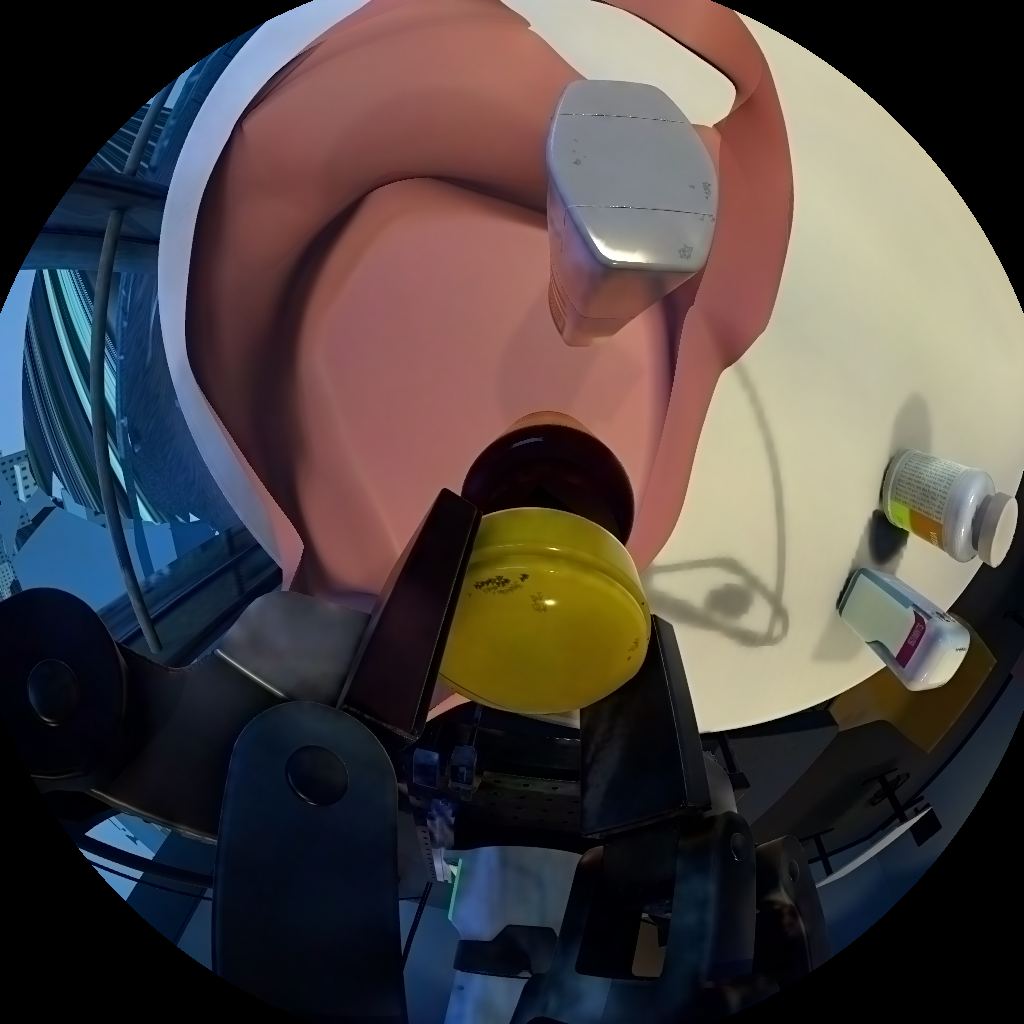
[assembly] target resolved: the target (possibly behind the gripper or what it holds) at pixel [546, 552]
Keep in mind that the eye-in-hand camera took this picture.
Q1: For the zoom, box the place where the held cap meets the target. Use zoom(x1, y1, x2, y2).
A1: zoom(340, 400, 680, 740)
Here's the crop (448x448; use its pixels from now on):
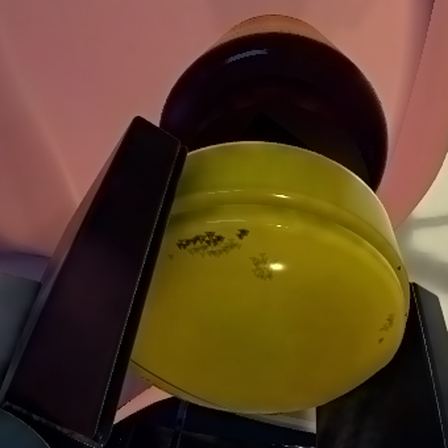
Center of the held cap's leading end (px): (255, 261)
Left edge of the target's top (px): (172, 195)
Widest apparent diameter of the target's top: 198 px
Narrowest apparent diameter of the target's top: 180 px
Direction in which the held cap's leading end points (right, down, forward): [0.10, -0.51, 0.86]
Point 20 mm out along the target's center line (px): (270, 266)
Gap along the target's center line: 10.3 mm
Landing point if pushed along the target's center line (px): (258, 229)
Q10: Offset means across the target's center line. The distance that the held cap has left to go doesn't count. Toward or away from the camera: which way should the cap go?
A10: Toward the camera
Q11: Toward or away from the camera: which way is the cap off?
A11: Away from the camera
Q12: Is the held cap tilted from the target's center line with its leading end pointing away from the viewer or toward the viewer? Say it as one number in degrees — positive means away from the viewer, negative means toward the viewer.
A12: -13
